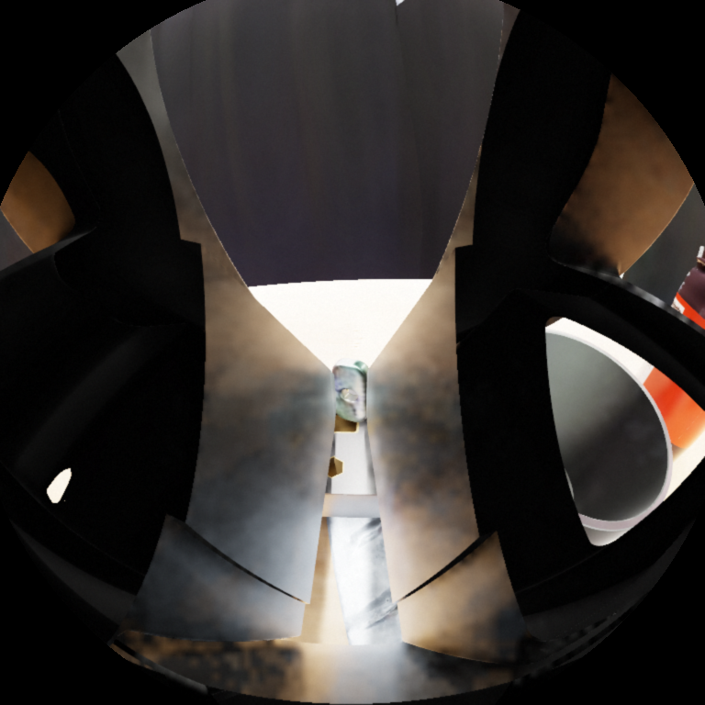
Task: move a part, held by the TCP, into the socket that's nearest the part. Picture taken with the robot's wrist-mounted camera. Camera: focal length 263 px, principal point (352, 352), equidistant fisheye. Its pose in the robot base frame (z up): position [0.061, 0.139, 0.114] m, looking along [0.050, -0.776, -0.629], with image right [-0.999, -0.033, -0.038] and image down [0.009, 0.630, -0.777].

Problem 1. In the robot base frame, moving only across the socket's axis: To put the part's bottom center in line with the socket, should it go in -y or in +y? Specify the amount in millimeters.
1 mm +y
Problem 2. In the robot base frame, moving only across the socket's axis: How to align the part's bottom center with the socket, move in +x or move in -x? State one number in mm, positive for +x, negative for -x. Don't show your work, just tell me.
+6
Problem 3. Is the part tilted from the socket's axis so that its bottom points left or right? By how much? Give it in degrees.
2° left
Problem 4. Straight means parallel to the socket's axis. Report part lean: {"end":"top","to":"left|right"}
{"end":"top","to":"right"}
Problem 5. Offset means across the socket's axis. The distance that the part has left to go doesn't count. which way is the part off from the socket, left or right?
right
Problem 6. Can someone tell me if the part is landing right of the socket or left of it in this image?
It's landing right of it.
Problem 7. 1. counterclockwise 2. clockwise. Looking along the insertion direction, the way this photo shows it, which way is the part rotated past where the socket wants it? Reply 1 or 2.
2
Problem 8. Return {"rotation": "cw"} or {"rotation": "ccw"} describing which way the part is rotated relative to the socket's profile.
{"rotation": "cw"}
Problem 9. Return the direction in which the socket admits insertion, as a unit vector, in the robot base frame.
[0.00, 0.00, -1.00]
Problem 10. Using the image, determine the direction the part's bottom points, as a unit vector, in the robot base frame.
[0.01, 0.15, -0.99]
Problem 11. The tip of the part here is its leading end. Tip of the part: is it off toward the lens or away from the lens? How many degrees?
Toward the lens, 8°
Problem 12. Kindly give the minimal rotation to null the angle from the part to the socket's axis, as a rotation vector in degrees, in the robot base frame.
[-8, 1, 0]
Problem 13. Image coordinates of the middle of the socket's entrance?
(336, 423)
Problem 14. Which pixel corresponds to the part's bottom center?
(352, 417)
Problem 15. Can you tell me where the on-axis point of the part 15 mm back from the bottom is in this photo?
(351, 387)
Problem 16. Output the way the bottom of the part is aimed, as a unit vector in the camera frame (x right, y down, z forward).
[0.02, 0.86, 0.51]
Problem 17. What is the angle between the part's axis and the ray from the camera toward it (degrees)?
45
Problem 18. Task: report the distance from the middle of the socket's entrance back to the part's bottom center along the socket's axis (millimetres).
2
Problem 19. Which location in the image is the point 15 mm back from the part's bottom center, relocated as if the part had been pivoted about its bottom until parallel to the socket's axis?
(350, 391)
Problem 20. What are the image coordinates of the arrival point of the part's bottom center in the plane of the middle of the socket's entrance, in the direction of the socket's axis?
(352, 420)
